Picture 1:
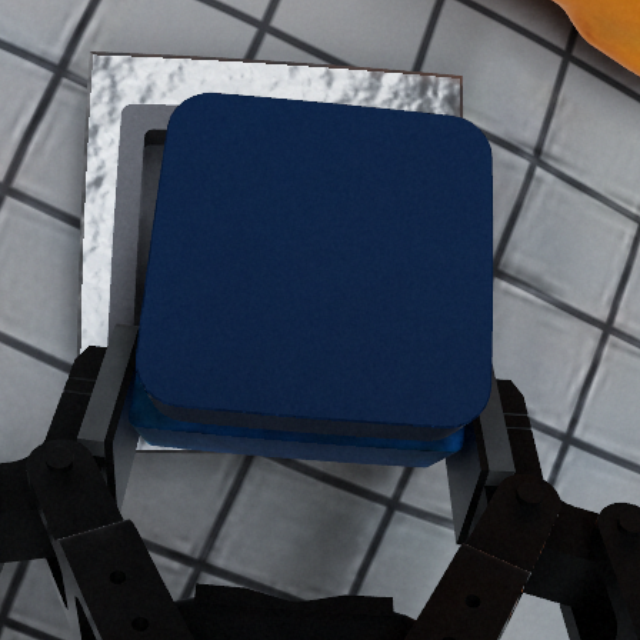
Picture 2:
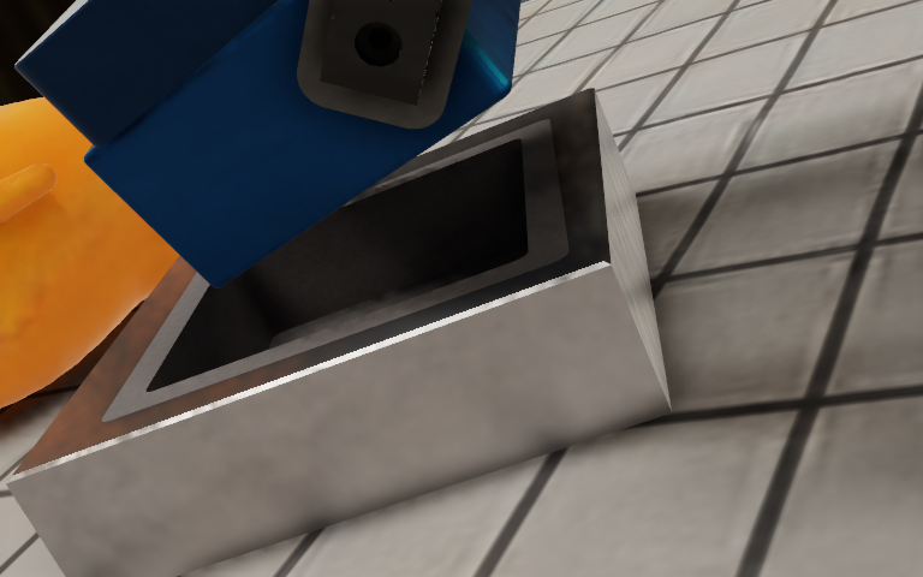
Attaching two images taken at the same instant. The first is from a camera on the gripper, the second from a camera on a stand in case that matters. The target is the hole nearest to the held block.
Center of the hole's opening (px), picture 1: x=269, y=264
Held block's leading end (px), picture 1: x=305, y=322
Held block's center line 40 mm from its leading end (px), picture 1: x=319, y=268
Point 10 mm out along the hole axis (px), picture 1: x=275, y=262
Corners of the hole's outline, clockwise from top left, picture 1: x=139, y=121, x=399, y=135, x=397, y=401, x=131, y=400
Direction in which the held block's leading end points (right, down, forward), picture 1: [-0.06, 0.34, 0.94]
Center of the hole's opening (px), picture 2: x=353, y=253
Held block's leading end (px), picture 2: x=381, y=114
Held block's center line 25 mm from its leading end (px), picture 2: x=288, y=10
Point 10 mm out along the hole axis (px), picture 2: x=330, y=206
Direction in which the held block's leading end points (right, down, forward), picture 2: [0.63, 0.68, 0.38]
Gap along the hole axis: 21.0 mm
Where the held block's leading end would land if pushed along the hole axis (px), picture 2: x=427, y=215
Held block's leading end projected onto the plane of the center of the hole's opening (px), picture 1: x=289, y=321
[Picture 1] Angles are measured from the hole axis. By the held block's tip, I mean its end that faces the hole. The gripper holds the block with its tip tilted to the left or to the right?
The tip is tilted to the right.
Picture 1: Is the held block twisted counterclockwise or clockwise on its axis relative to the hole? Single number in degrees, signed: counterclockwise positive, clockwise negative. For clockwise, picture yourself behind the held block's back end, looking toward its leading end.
-8.0
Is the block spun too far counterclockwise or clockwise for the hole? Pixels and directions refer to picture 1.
Clockwise
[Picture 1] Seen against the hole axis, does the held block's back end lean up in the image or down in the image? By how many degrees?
Up, 15.3°
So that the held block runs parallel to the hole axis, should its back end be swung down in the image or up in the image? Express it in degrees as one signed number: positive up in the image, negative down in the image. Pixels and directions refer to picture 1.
-15.3
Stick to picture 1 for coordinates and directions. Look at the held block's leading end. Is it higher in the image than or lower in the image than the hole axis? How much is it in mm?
Lower, 14.7 mm
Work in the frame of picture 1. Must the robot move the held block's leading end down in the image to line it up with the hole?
No
